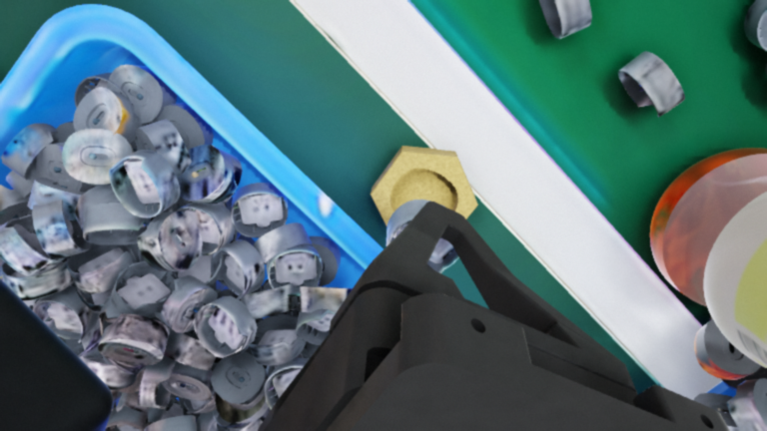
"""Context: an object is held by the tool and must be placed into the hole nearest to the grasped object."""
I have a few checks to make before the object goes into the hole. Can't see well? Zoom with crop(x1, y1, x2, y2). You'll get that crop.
crop(310, 90, 560, 340)
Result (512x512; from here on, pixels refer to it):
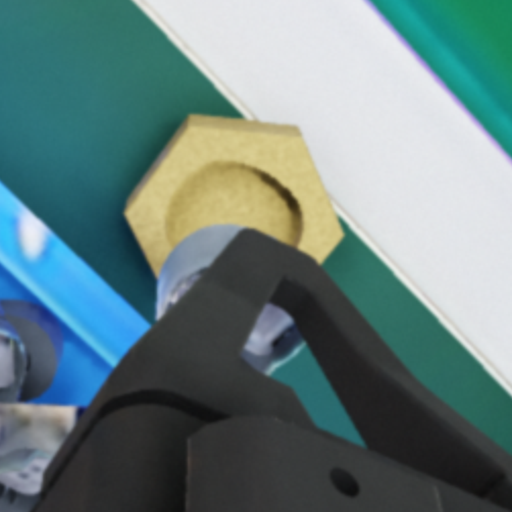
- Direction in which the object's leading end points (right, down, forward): [0.03, -0.53, 0.85]
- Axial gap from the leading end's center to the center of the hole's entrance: 62.3 mm
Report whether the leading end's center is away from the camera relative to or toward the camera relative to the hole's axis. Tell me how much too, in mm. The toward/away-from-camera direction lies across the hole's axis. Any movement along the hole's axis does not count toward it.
Toward, 9.2 mm
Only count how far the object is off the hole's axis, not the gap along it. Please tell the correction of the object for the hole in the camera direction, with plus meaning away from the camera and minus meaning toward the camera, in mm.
+9.2 mm
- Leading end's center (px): (235, 288)
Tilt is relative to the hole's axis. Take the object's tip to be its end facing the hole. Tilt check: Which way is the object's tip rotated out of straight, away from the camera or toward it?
The tip is rotated 11.8° toward the camera.
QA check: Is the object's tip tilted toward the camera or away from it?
The tip is tilted 11.8° toward the camera.
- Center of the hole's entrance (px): (233, 225)
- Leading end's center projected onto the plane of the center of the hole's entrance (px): (230, 189)
